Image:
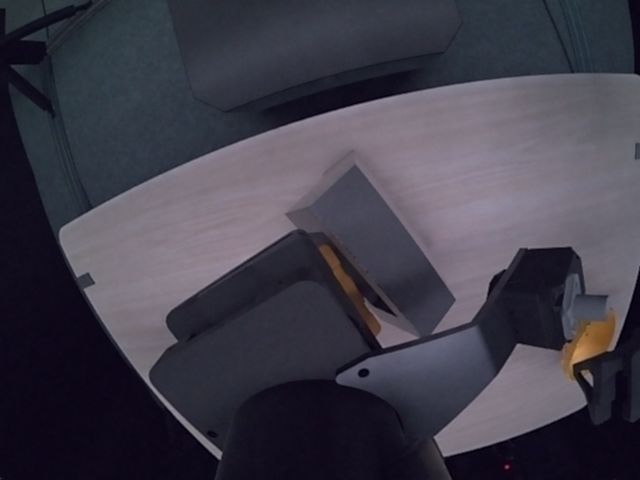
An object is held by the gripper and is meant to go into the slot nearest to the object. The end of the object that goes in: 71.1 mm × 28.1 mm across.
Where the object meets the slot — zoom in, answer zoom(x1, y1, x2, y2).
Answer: zoom(270, 180, 420, 330)
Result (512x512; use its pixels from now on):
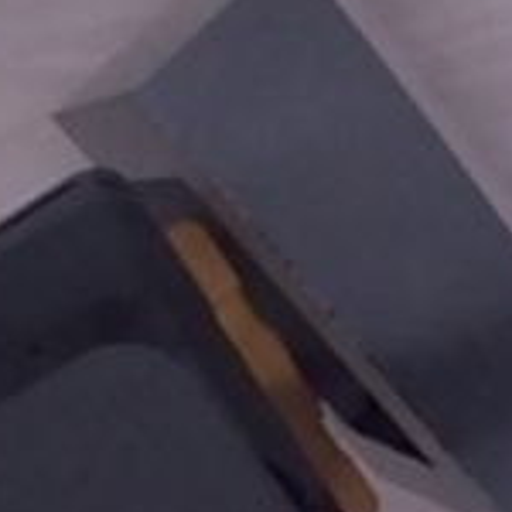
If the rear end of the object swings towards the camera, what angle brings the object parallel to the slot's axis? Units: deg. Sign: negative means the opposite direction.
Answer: -16
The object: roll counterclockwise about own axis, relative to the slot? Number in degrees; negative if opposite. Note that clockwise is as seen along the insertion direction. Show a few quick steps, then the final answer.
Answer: Across its leading end, its midline runs from (161, 222) to (343, 499)
Matched to the slot, that would run from (162, 222) to (343, 499)
So it's rolled about 0°
=> 0
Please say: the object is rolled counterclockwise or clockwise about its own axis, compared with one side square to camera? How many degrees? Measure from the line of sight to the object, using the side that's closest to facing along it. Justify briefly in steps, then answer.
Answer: Across its leading end, its midline runs from (161, 222) to (343, 499)
Square to the camera, that would run from (135, 242) to (382, 495)
So it's rolled about 24° clockwise
=> Clockwise, 24°
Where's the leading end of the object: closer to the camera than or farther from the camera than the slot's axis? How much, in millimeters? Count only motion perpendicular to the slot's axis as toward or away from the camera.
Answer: Hard to tell from this view: probably between 7.0 mm closer and 5.0 mm farther. A closer look or another angle would help.
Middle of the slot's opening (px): (280, 325)
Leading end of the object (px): (258, 369)
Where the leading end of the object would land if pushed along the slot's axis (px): (288, 336)
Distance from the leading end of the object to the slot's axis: 3.7 mm
